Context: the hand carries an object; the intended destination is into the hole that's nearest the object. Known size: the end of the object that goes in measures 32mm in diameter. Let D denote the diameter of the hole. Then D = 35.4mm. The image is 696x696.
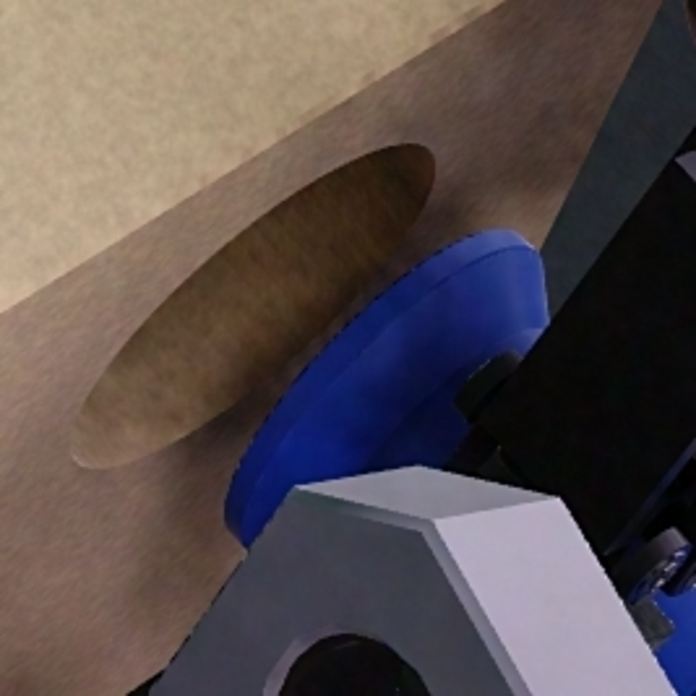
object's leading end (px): (373, 383)
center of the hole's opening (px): (254, 308)
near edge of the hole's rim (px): (209, 257)
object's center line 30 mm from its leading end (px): (651, 650)
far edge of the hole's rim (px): (296, 354)
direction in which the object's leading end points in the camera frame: [-0.67, -0.65, 0.37]
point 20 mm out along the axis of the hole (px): (426, 505)
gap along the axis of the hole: 7.1 mm
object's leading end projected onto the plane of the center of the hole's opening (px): (314, 316)
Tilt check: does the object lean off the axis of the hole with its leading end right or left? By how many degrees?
left, 5°
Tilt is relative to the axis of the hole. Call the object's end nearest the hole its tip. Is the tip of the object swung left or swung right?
It's swung left.
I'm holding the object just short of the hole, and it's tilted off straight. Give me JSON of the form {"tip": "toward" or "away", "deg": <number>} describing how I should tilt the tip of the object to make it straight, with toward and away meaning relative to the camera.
{"tip": "toward", "deg": 2}
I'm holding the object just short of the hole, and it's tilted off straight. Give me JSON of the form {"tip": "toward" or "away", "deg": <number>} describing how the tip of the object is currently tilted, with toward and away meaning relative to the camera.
{"tip": "away", "deg": 2}
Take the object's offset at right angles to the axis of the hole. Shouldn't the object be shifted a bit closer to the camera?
Yes
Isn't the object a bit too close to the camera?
No
